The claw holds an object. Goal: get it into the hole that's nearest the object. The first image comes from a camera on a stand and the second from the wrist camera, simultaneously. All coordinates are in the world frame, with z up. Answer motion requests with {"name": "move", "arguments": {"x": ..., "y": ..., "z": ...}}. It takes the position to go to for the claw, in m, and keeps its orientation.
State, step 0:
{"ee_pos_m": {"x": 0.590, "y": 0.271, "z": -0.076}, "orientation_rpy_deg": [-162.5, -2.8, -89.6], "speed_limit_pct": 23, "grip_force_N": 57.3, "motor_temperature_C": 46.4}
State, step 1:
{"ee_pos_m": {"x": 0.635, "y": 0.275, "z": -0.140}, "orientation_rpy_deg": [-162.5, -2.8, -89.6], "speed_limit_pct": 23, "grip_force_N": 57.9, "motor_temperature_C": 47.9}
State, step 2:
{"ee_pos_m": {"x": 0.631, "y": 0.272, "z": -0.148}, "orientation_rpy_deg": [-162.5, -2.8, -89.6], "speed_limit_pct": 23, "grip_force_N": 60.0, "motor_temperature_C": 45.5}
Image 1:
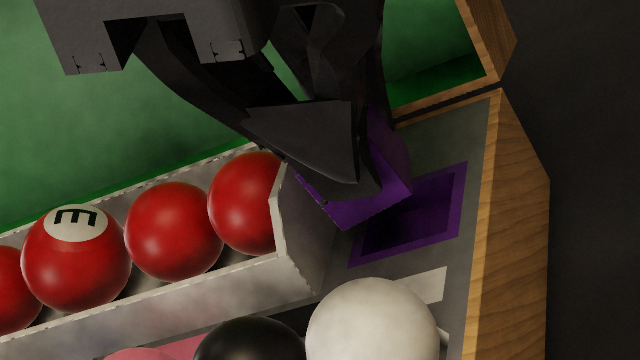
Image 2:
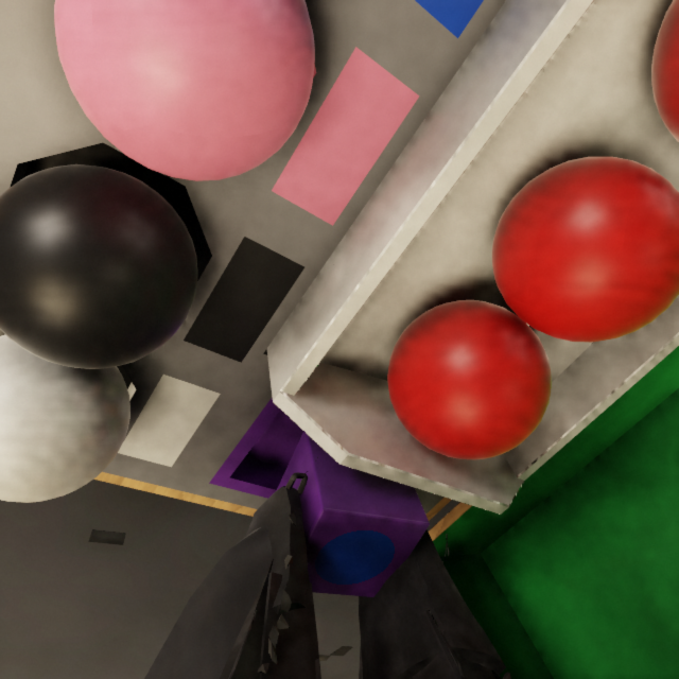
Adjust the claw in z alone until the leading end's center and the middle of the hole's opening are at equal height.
{"name": "move", "arguments": {"x": 0.631, "y": 0.272, "z": -0.156}}
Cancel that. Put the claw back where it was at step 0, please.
{"name": "move", "arguments": {"x": 0.590, "y": 0.271, "z": -0.076}}
